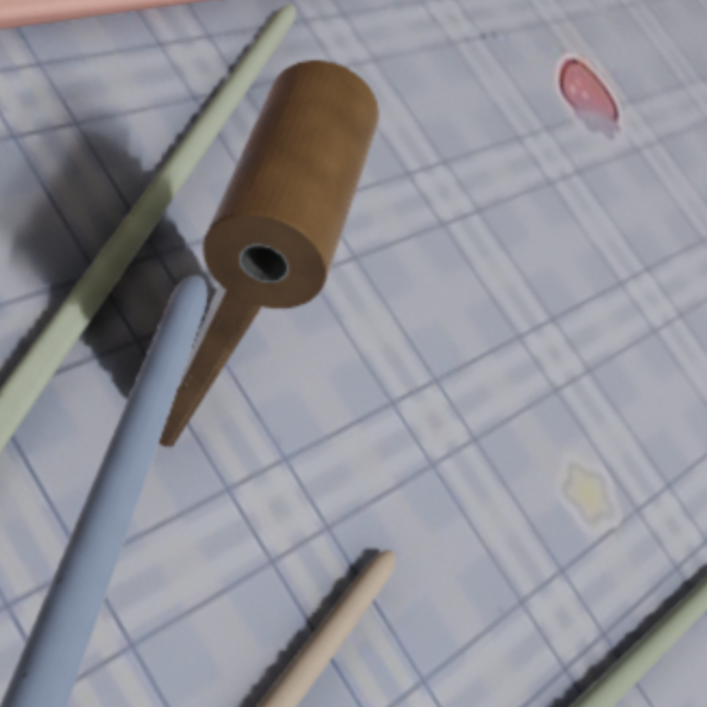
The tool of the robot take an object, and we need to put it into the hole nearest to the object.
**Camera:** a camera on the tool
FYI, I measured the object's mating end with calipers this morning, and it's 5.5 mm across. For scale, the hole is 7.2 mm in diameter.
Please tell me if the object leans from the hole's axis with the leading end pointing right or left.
Left

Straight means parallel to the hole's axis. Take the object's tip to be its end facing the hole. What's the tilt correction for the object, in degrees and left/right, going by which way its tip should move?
2° right

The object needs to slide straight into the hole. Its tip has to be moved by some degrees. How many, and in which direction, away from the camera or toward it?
14 degrees, toward the camera.

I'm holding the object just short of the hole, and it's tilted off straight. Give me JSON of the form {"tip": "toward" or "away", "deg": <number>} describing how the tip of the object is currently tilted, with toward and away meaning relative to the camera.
{"tip": "away", "deg": 14}

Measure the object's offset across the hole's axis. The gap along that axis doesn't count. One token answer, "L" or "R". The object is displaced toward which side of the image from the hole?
L

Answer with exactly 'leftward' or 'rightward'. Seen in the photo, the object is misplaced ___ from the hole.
leftward

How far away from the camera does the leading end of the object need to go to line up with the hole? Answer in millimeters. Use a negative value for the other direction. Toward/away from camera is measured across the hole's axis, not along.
0
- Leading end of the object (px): (197, 279)
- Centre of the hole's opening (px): (263, 263)
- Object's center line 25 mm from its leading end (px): (157, 382)
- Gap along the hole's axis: 8 mm
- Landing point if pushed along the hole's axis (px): (213, 241)
